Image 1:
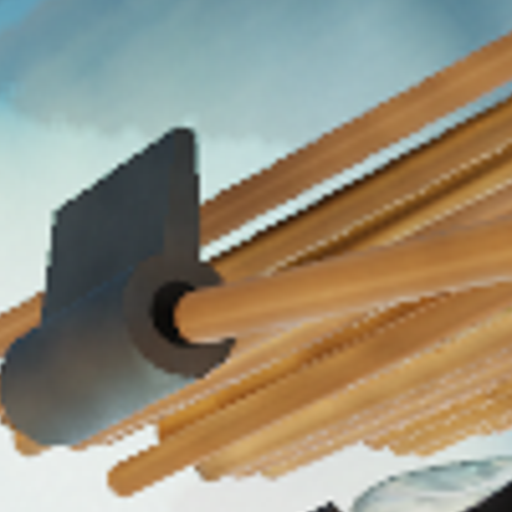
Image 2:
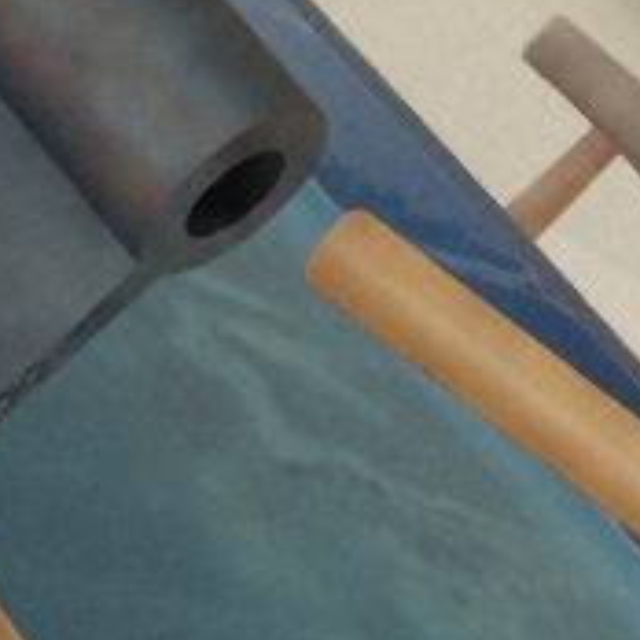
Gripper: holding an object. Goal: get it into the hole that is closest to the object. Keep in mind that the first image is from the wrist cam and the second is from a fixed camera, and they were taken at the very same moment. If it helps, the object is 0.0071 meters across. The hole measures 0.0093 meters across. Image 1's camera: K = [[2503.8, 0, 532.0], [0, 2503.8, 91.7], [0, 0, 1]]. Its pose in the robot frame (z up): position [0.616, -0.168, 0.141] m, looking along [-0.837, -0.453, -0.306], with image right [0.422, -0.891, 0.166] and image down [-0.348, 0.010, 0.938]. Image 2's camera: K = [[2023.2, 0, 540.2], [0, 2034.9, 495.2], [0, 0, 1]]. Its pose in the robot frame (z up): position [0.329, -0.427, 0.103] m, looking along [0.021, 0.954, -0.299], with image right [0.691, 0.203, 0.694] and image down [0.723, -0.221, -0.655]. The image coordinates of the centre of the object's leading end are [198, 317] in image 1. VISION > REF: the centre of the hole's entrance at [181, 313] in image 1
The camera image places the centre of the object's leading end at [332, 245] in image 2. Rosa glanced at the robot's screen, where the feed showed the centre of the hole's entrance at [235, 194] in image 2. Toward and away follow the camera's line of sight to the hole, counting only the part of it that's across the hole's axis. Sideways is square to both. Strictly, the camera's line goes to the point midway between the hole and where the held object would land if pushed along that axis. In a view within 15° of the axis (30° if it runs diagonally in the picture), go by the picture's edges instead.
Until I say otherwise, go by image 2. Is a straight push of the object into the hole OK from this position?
Not yet. Tilt the object's rear end 12 deg to the left and 3 deg toward the viewer, pivoting on its leading end. Move the object 3 mm to the left and 1 mm toward the viewer. Then push it straight in.

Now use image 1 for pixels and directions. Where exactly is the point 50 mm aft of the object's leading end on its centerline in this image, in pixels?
[371, 278]

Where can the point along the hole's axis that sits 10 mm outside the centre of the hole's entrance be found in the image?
[217, 292]

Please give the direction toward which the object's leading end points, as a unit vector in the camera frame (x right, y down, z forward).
[-0.51, 0.17, 0.84]

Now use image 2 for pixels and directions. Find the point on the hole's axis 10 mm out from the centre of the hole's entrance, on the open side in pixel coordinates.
[317, 292]

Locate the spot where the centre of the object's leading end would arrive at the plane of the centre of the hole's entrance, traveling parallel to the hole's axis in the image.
[270, 171]

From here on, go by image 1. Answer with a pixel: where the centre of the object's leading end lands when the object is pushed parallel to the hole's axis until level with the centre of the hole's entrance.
[171, 332]
